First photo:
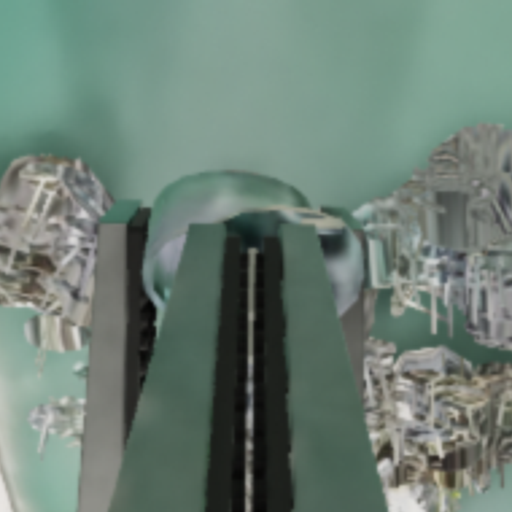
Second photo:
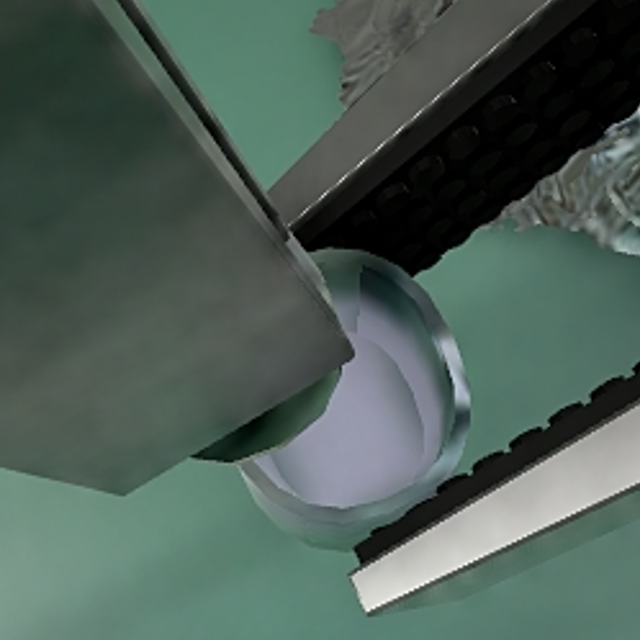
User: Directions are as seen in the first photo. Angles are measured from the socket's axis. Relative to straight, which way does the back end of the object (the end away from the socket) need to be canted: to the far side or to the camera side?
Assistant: Far side
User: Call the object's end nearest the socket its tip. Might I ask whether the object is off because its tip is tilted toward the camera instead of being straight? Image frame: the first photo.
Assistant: No
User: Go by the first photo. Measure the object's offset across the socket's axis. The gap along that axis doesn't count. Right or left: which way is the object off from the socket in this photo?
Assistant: It's off to the right.
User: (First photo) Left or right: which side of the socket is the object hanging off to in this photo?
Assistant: right
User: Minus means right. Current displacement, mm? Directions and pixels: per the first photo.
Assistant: -7.0 mm
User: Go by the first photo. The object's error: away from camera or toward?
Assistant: Toward the camera.
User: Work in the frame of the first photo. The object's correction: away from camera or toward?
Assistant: Away from the camera.
